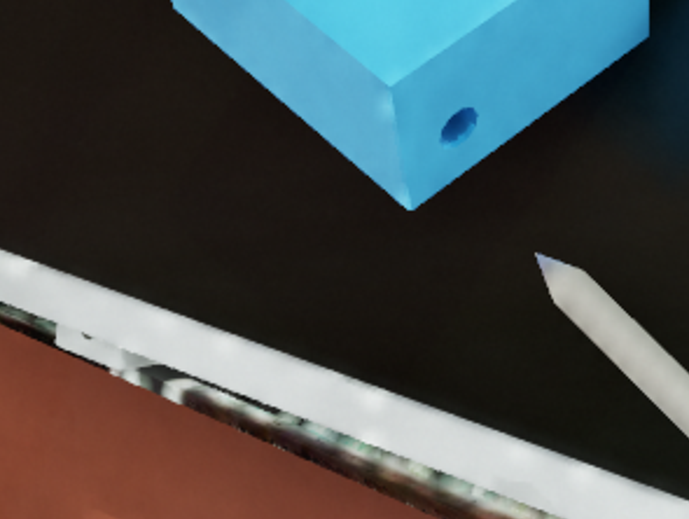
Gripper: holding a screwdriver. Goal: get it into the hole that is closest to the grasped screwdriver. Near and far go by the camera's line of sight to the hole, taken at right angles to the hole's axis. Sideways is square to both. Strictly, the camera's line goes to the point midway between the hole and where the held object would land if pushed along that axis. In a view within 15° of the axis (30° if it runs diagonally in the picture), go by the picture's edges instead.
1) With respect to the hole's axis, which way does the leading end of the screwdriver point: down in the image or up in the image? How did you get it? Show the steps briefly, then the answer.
Leading end at (534, 252)
10 mm back along its center line: (594, 311)
If it were straight, that would be at (598, 305)
The difference has a component of 7.0 px down in the image
At about 9.33 px/mm, that's 7.0 / 9.33 = 0.8 mm
Its back end leans asin(0.8 / 10) = 5° that way, so its leading end points up in the image
So: up
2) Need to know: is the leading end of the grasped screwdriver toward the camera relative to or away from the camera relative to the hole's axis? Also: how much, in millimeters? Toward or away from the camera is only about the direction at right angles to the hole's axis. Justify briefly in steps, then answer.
Leading end at (534, 252), hole at (458, 128)
Gap along the axis ≈ 20.4 mm
Pushed straight in, it lands at (412, 149)
Its miss has a component of 21.6 px toward the camera
Scale that way ≈ 4.61 px/mm
Offset = 21.6 / 4.61 = 4.7 mm
So: 4.7 mm toward
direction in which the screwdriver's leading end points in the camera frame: [-0.69, -0.63, 0.37]
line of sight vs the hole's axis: 59°
